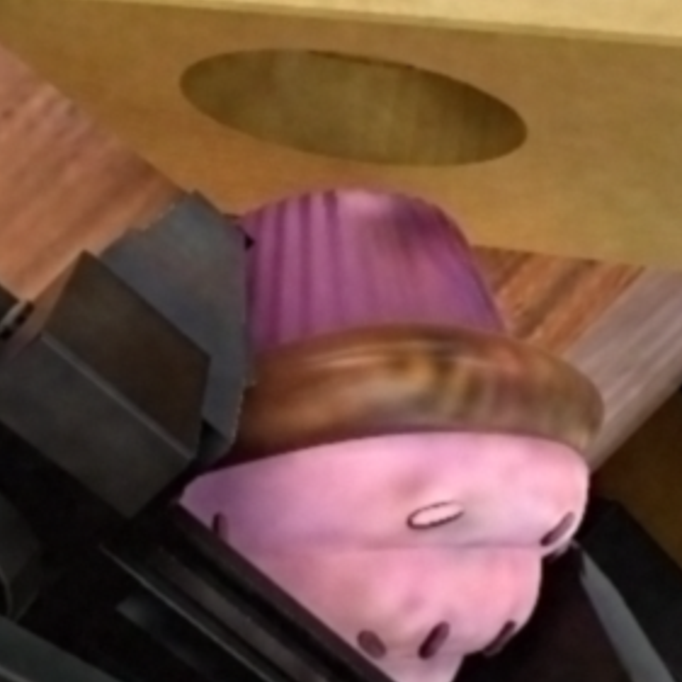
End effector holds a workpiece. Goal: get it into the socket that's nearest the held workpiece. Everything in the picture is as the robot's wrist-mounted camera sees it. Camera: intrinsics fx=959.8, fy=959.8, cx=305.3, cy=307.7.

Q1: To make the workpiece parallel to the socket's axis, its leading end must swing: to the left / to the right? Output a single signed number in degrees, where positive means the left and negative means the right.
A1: -13
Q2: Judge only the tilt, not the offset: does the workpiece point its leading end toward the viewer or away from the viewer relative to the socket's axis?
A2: Away
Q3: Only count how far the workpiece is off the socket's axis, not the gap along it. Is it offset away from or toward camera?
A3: Away
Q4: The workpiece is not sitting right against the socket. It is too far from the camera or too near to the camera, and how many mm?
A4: Too far from the camera, by 6.6 mm.
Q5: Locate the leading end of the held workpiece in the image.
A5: (332, 245)
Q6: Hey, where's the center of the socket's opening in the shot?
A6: (351, 116)
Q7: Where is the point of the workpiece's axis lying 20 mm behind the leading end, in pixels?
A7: (348, 405)
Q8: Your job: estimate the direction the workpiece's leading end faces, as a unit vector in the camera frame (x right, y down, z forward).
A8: [-0.08, -0.93, 0.37]
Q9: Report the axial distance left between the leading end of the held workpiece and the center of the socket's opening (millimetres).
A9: 14.0
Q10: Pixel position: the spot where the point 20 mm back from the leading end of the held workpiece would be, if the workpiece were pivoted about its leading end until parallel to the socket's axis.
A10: (306, 409)
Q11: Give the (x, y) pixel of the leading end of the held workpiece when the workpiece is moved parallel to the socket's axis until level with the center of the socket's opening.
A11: (350, 133)
